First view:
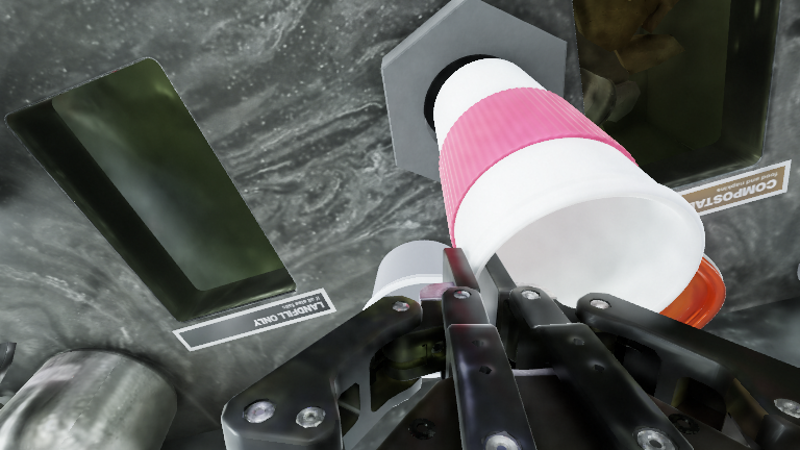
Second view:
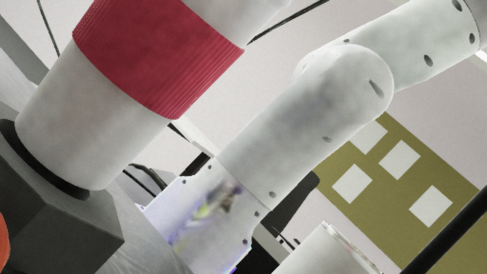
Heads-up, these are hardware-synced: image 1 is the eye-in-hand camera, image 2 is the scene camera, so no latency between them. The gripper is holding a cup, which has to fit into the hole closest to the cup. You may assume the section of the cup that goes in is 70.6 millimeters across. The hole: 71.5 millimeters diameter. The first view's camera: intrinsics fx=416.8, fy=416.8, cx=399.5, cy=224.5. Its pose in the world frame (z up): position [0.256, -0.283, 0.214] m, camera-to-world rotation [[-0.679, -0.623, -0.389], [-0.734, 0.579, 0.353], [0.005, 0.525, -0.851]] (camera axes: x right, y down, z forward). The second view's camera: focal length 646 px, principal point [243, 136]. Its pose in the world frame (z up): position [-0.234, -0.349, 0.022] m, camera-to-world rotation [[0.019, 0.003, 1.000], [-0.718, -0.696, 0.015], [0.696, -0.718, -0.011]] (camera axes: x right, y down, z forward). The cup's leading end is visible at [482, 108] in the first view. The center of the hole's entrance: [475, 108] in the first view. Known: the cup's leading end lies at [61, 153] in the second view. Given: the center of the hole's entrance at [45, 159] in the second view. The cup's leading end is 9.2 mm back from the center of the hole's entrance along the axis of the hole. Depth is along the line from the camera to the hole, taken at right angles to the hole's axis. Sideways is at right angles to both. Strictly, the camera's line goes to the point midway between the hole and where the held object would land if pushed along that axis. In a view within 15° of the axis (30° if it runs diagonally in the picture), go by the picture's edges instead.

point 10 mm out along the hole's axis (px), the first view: [477, 113]
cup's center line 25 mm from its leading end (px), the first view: [492, 125]
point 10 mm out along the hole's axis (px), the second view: [57, 147]
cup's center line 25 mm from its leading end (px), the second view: [86, 123]
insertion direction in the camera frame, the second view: [-0.70, 0.72, 0.01]
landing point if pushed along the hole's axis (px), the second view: [50, 164]
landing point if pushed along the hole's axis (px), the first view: [480, 104]

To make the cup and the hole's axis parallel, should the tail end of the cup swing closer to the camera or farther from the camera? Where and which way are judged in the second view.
farther

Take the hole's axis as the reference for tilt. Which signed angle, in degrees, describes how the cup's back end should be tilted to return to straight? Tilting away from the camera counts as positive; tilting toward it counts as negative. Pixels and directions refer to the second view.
+8°

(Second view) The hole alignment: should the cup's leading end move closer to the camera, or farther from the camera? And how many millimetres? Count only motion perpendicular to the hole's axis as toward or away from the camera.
1.3 mm farther

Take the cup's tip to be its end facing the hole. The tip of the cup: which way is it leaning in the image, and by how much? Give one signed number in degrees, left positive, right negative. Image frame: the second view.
-4°

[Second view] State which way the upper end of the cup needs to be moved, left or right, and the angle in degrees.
Right, 4 degrees

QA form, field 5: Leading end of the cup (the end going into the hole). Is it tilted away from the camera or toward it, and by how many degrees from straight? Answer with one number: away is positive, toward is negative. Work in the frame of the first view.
-9°

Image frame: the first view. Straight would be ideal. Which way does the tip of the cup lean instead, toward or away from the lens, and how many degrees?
Toward the lens, 9°
